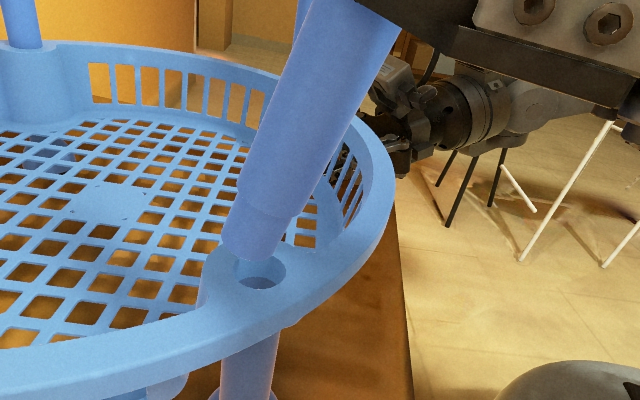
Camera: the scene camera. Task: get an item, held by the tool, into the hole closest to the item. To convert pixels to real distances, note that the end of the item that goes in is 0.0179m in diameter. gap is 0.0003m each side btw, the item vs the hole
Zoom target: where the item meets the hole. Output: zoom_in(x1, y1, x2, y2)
zoom_in(140, 40, 480, 380)
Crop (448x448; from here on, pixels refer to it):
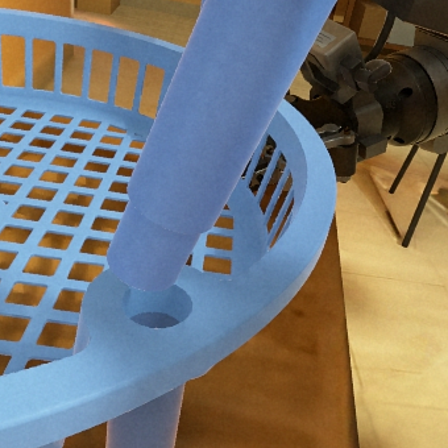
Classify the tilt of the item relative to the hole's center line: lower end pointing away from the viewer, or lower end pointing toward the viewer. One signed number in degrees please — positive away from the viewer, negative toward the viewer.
+2
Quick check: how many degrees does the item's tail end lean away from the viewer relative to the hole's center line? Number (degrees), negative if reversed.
-2
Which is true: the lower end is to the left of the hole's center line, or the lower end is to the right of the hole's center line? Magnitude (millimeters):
5 mm left
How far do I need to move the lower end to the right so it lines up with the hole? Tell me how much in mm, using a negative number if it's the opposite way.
+5
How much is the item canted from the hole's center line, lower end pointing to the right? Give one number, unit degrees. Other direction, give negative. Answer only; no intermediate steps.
-16
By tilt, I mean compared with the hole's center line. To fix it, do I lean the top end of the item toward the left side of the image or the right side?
Left side
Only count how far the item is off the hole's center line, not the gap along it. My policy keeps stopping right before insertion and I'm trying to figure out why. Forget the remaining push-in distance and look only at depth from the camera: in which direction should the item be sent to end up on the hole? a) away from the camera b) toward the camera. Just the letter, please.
a
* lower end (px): x=141, y=266
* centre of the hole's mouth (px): x=157, y=302
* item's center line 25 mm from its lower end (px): x=180, y=185
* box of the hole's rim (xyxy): [121, 280, 191, 327]
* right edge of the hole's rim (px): x=191, y=305
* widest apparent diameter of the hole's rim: 70 px
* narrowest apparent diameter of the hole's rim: 47 px
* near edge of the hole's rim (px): x=155, y=328
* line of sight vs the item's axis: 51 degrees
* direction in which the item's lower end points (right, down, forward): [-0.43, 0.76, 0.48]
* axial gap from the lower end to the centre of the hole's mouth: 17 mm
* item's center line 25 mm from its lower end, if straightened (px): x=149, y=176
